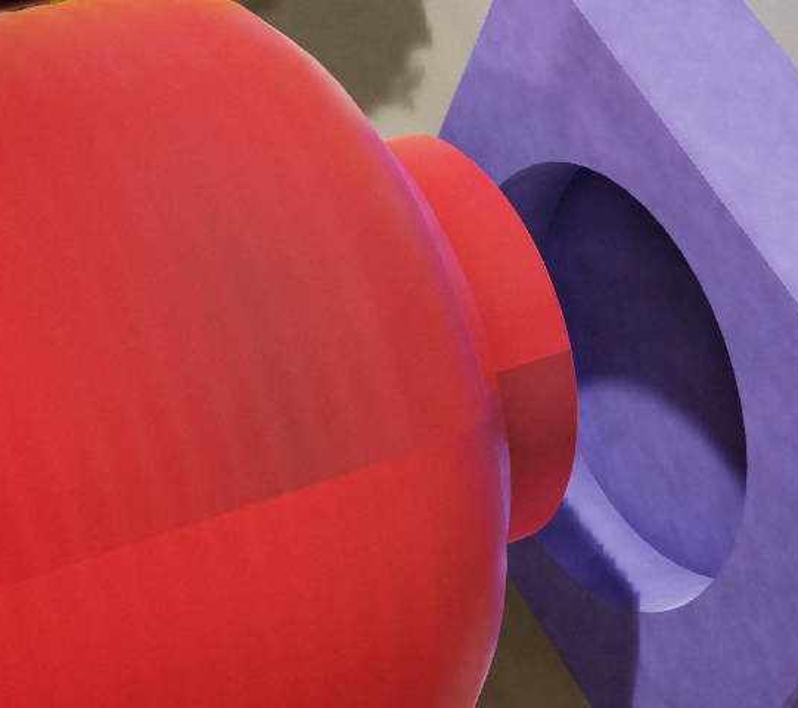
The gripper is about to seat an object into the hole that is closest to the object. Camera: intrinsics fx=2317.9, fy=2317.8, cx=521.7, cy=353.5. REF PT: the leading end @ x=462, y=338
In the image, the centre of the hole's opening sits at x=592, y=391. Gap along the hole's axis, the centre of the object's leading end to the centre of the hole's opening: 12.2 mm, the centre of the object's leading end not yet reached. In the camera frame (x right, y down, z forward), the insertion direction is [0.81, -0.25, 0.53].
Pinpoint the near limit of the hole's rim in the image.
x=729, y=353

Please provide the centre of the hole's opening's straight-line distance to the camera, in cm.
31.0 cm

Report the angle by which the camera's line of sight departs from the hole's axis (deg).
56

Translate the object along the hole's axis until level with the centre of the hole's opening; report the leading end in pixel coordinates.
x=536, y=316

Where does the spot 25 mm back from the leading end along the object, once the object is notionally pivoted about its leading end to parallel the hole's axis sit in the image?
x=301, y=386

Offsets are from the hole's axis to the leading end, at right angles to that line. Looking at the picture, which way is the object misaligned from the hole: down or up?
Up

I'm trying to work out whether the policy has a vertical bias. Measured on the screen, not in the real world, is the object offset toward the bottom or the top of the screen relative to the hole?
Top

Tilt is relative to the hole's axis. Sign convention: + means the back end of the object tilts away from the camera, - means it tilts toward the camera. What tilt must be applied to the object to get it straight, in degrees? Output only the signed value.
-3

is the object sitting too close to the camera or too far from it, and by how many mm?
too far from the camera, 7.9 mm

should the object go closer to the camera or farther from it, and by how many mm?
closer to the camera, 7.9 mm
